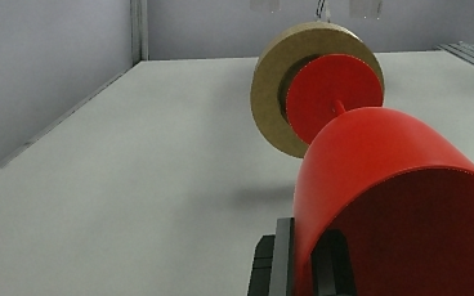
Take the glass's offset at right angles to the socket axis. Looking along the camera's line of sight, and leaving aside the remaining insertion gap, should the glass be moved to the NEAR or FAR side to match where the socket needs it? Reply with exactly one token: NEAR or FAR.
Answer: FAR
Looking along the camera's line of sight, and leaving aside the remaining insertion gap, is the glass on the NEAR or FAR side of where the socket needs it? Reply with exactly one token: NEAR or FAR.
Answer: NEAR
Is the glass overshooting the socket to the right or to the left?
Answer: right
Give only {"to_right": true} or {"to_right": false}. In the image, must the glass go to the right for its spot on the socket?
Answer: {"to_right": false}
